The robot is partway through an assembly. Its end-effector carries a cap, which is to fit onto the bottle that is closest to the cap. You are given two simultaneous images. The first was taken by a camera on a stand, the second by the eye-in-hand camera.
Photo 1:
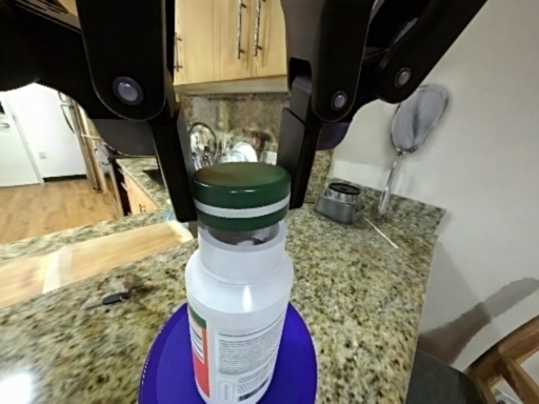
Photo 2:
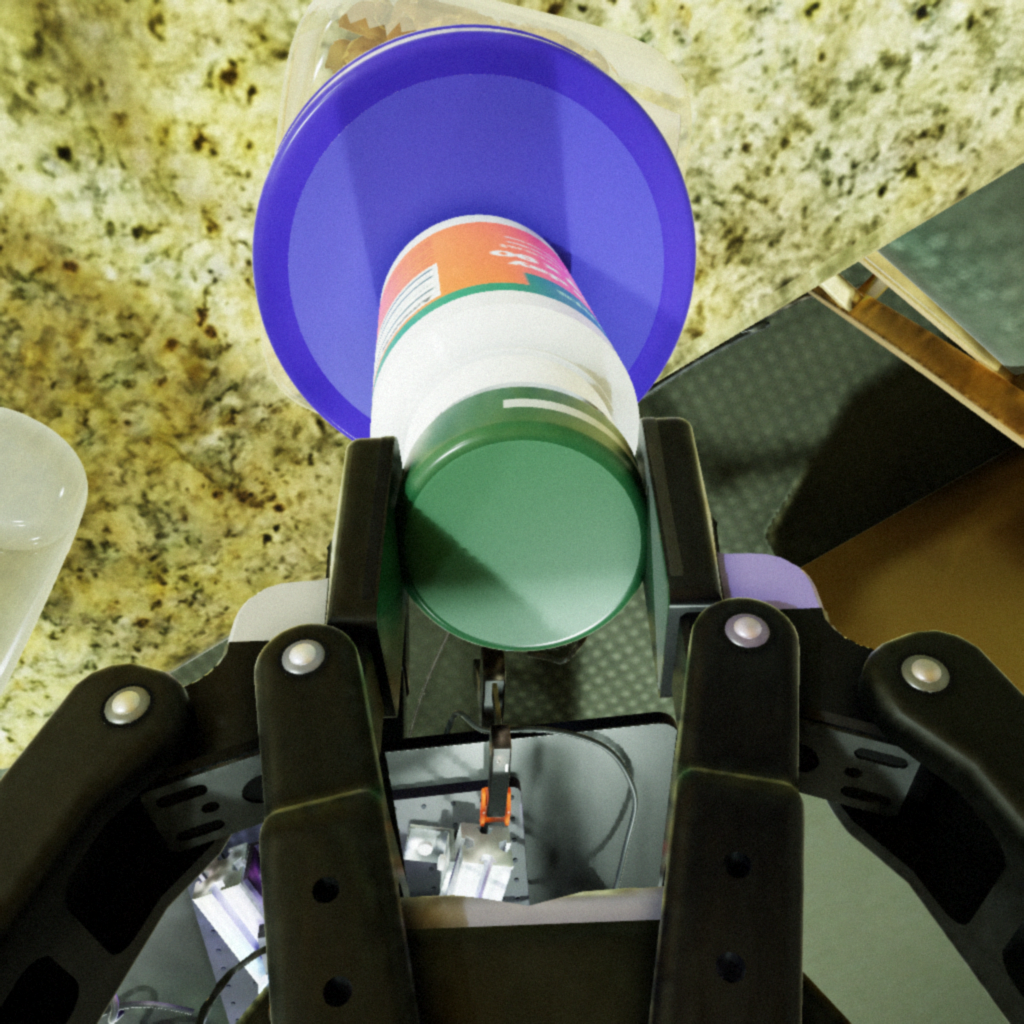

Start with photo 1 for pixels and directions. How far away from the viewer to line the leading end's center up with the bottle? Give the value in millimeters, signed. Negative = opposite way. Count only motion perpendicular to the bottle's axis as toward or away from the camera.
-1.7
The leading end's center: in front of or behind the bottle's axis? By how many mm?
behind, 1.7 mm
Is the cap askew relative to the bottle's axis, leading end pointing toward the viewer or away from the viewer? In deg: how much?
away, 1°
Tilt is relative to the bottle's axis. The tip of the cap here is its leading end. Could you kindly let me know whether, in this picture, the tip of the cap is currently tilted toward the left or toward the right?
The tip is tilted toward the right.
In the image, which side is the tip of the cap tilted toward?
Right
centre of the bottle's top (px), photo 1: (244,223)
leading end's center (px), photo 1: (243,206)
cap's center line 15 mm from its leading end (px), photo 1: (242,171)
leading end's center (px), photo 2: (520,500)
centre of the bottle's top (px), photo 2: (518,489)
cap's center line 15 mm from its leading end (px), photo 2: (522,548)
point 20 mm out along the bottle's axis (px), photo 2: (532,549)
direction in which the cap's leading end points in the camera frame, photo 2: [-0.01, -0.47, 0.88]
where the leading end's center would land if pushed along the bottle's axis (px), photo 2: (515,479)
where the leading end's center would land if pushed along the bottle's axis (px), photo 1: (242,221)
